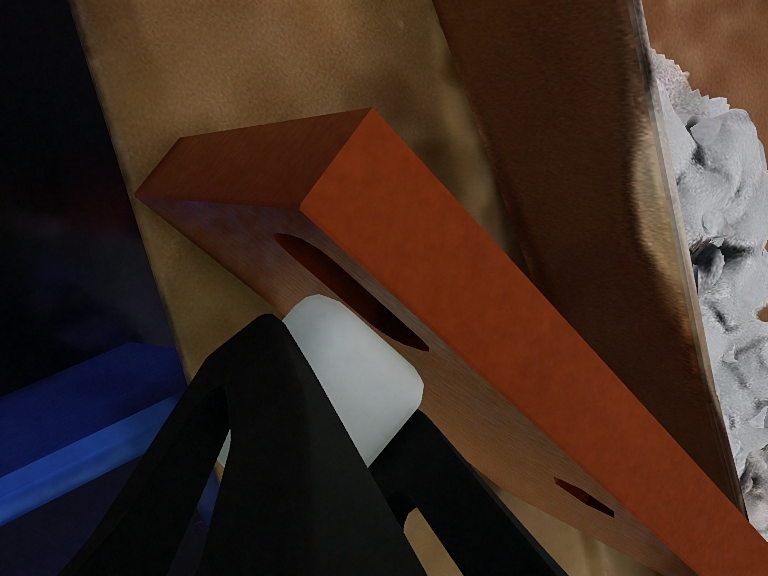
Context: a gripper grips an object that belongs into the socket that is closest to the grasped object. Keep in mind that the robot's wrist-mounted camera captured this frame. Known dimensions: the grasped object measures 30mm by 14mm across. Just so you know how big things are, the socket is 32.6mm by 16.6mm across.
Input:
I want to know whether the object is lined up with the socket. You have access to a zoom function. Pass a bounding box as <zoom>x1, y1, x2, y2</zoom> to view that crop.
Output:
<zoom>120, 110, 540, 530</zoom>
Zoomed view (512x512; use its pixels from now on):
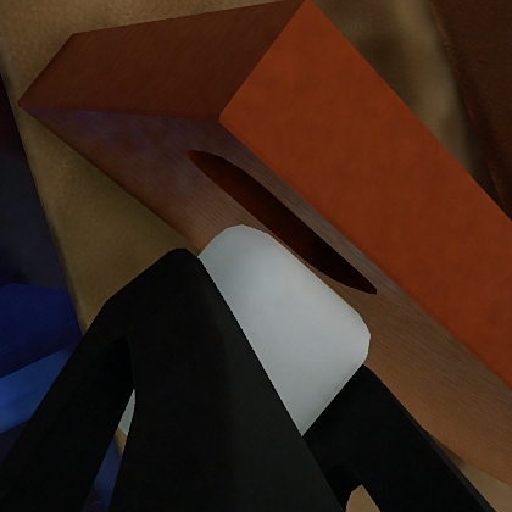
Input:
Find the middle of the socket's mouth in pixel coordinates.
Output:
(284, 225)
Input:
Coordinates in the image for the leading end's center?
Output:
(315, 275)
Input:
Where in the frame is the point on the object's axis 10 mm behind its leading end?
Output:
(267, 332)
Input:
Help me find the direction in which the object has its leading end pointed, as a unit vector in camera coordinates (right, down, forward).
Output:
[0.65, -0.76, 0.08]
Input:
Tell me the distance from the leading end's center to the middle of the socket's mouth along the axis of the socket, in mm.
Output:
3.3 mm
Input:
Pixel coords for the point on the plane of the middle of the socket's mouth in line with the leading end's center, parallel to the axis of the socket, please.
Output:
(328, 255)
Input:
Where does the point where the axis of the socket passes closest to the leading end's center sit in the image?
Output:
(270, 245)
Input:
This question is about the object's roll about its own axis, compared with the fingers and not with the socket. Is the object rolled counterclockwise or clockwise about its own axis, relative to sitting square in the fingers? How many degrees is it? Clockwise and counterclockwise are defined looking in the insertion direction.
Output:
clockwise, 16.6°
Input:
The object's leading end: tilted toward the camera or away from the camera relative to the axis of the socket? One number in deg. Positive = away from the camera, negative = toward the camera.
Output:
-9.3
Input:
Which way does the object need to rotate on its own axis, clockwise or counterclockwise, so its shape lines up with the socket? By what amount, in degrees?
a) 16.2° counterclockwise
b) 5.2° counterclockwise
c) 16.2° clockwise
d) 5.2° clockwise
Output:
a
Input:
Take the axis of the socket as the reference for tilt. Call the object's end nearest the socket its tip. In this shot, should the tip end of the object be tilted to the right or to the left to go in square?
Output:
It should be tilted to the left.
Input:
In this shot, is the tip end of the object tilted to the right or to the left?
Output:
It's tilted to the right.
